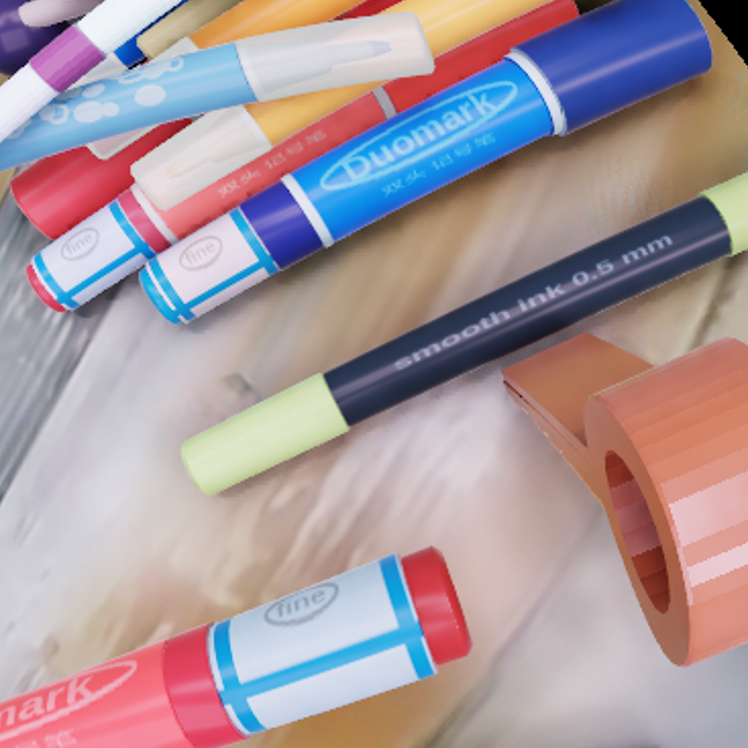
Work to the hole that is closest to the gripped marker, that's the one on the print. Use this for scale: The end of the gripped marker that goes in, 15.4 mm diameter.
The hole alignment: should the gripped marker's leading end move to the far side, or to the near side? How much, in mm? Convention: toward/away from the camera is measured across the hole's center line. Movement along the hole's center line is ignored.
3.7 mm to the far side
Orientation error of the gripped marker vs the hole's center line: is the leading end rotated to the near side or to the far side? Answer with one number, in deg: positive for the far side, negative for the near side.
0
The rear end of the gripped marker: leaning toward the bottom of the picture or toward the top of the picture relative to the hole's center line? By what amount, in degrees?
0°
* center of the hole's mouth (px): (637,531)
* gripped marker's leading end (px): (458,597)
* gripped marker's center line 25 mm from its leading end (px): (285,660)
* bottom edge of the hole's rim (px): (663,614)
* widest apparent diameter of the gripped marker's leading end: 118 px
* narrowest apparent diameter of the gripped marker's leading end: 2 px
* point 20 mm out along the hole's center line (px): (506,583)
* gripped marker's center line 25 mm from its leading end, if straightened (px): (284,660)
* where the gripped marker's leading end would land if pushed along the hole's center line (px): (642,524)
